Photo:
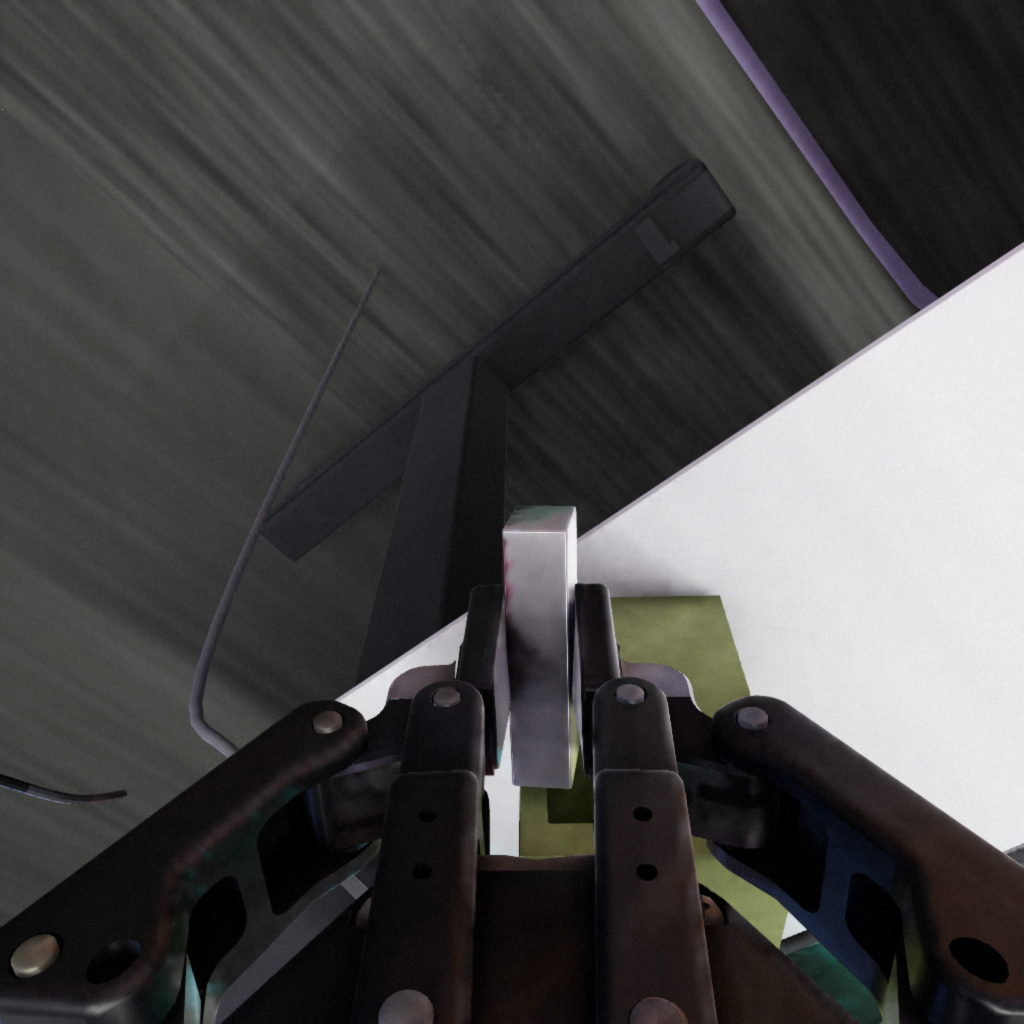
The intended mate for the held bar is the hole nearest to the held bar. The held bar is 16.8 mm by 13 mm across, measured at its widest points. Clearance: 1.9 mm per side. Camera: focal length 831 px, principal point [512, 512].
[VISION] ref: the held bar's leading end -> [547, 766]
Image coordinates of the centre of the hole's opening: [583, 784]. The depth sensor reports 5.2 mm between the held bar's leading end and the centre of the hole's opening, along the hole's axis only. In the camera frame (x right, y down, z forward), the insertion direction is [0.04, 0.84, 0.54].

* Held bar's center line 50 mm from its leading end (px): [540, 555]
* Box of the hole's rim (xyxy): [545, 748, 625, 823]
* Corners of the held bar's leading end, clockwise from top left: [524, 743], [579, 747], [571, 791], [511, 786]
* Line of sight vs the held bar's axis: 56 degrees
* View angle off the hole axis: 39 degrees
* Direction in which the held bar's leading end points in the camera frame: [0.04, 0.95, 0.30]
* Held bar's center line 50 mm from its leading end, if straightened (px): [542, 588]
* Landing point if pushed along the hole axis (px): [547, 781]

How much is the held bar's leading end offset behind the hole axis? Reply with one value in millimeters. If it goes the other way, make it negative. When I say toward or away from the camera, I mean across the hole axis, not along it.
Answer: 1

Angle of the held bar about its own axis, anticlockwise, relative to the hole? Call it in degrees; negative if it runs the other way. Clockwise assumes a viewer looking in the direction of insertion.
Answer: -9

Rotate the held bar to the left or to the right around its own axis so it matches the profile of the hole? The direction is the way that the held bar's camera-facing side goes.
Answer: Right

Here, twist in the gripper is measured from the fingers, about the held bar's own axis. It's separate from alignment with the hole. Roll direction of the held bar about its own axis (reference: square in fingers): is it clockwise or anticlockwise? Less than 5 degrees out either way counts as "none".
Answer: Clockwise

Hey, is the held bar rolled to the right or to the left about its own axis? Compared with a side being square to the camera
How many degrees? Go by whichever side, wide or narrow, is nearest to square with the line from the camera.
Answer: Left, 9 degrees

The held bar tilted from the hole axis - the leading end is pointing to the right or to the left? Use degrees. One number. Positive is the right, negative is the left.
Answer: 1

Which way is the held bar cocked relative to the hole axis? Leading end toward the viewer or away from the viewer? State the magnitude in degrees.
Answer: Toward, 15 degrees
